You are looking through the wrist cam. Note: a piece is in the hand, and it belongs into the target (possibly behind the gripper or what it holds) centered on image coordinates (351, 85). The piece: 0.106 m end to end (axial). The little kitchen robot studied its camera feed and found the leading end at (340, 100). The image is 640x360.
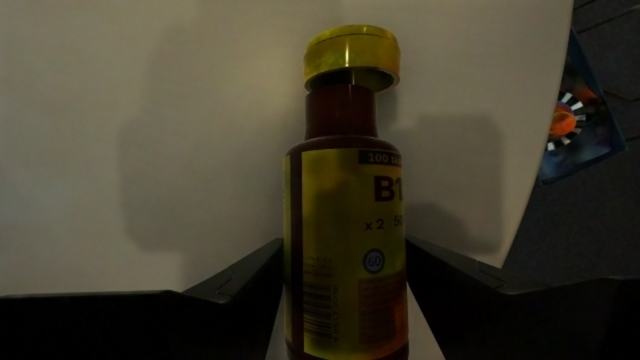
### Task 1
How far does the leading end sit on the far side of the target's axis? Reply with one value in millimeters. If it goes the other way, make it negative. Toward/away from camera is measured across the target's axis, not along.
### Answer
3
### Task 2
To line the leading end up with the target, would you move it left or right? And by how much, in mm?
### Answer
5 mm right
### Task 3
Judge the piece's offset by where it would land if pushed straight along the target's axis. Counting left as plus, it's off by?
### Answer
5 mm
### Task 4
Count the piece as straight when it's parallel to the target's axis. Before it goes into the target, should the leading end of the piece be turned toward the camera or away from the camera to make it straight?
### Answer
toward
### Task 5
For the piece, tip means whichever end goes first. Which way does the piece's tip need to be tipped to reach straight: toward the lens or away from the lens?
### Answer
Toward the lens, by 7°.
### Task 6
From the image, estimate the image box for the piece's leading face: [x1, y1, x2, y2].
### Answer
[304, 84, 376, 112]
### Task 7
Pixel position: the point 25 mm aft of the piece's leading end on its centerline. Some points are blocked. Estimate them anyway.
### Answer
(341, 156)
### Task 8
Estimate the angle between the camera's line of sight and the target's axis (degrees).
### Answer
72
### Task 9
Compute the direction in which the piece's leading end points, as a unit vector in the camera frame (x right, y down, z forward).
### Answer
[-0.02, -1.00, 0.07]
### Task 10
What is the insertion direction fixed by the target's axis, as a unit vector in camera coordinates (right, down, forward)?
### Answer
[-0.02, -1.00, -0.05]
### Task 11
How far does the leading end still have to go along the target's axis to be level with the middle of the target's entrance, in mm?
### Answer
5 mm
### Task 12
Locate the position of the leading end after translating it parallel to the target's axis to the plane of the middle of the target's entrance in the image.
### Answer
(339, 88)
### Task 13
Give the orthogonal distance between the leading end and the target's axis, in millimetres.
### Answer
6
